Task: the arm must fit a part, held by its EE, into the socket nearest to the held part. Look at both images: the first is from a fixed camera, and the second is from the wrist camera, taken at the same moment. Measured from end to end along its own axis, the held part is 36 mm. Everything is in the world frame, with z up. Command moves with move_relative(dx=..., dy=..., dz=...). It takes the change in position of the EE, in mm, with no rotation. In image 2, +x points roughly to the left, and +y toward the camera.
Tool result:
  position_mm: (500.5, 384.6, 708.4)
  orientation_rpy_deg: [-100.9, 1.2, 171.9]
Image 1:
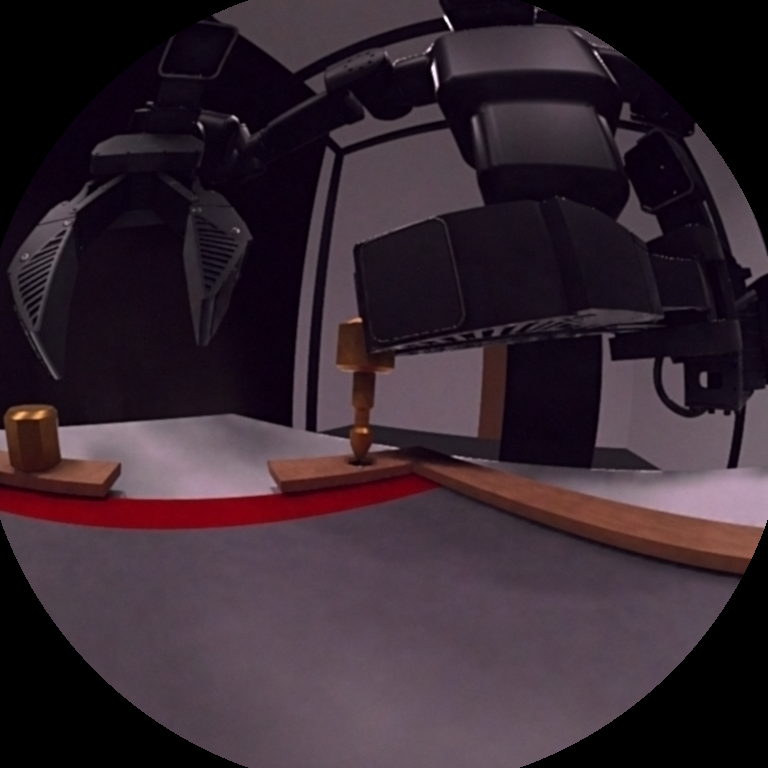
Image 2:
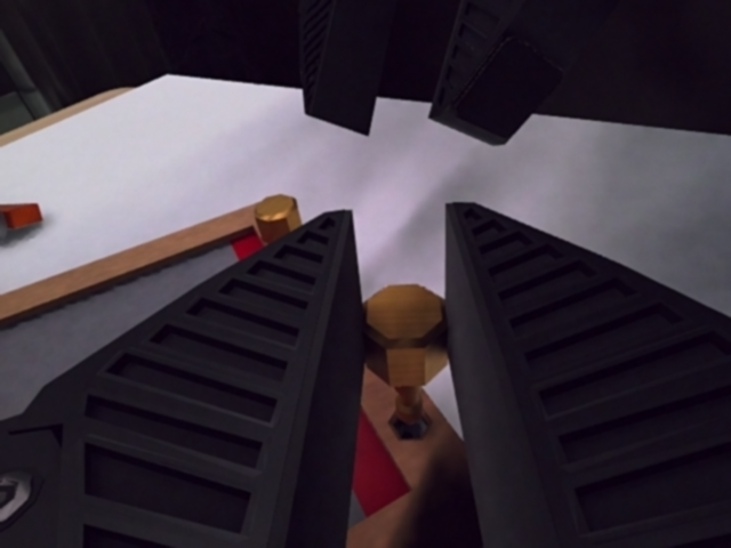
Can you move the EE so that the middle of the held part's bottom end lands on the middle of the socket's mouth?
move_relative(dx=0.0, dy=0.1, dz=-0.9)
